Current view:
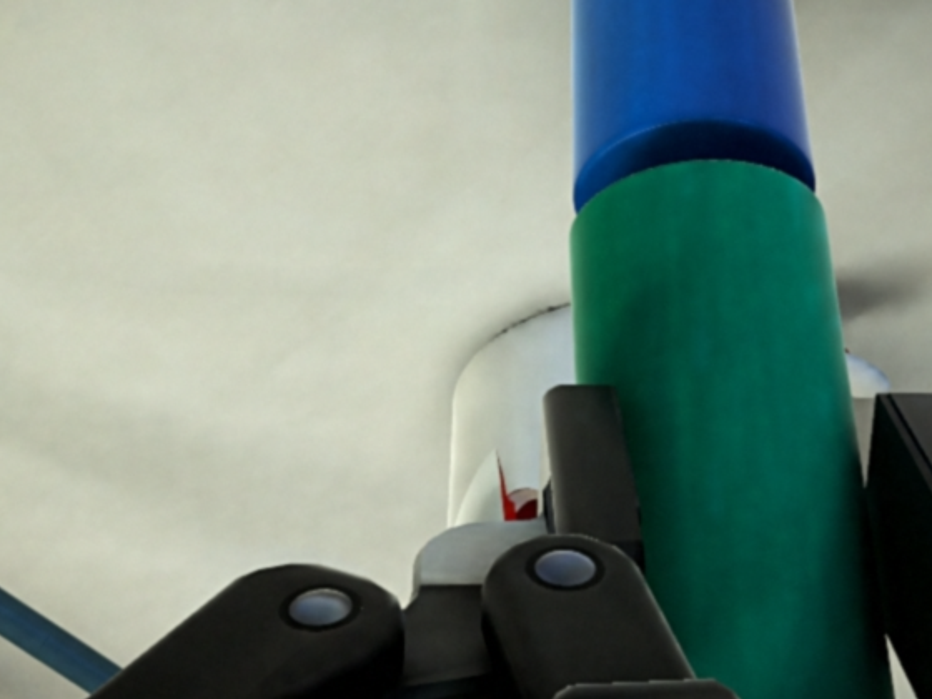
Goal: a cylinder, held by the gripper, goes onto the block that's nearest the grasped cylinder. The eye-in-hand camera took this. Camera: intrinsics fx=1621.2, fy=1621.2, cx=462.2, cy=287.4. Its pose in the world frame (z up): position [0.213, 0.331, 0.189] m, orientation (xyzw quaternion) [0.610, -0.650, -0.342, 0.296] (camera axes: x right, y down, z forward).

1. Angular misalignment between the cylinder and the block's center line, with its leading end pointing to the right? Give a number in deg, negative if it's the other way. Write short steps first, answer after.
Leading end at [695, 230]
50 mm back along its center line: [735, 649]
If it were straight, that would be at [723, 631]
The difference has a component of 11.1 px to the right
At about 10.19 px/mm, that's 11.1 / 10.19 = 1.1 mm
Its back end leans asin(1.1 / 50) = 1° that way, so its leading end points to the left
Answer: -1
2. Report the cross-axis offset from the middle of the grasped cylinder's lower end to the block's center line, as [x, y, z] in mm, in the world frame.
[-6.5, -0.5, 0.0]
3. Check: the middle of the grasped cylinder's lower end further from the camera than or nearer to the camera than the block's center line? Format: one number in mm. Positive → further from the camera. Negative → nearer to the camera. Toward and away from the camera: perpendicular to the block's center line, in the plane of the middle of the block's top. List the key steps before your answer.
Leading end at [695, 230], block at [693, 200]
Gap along the axis ≈ 9.8 mm
Pushed straight on, it lands at [691, 166]
Its miss has a component of 34.2 px nearer to the camera
Scale that way ≈ 5.27 px/mm
Offset = 34.2 / 5.27 = 6.5 mm
Answer: -6.5
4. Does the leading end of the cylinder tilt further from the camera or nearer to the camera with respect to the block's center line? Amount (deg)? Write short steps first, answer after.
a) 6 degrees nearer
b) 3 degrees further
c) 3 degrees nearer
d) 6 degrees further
If it were straight, the cylinder would be seen about 52° from end-on
It's seen about 58° from end-on
Its back end leans 58 - 52 = 6° further from the camera, so its leading end points nearer to the camera
Answer: a
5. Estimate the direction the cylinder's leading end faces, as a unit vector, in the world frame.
[0.10, 0.03, -0.99]
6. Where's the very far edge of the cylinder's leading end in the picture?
[699, 294]
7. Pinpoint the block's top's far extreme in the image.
[698, 273]
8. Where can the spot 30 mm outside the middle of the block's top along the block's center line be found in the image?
[707, 408]
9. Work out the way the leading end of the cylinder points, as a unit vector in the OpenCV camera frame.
[-0.01, -0.86, 0.51]
